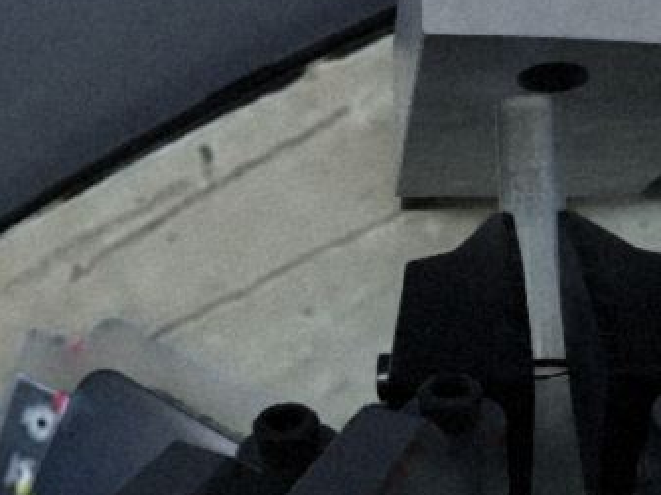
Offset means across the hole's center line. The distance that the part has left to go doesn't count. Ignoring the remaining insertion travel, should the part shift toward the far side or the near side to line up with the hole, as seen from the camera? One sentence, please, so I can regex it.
It should shift toward the near side.

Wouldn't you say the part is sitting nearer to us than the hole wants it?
No

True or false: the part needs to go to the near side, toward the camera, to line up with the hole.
True

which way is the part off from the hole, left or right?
left

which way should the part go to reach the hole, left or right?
right

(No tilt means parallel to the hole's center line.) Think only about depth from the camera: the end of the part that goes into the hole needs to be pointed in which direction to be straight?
Toward the camera
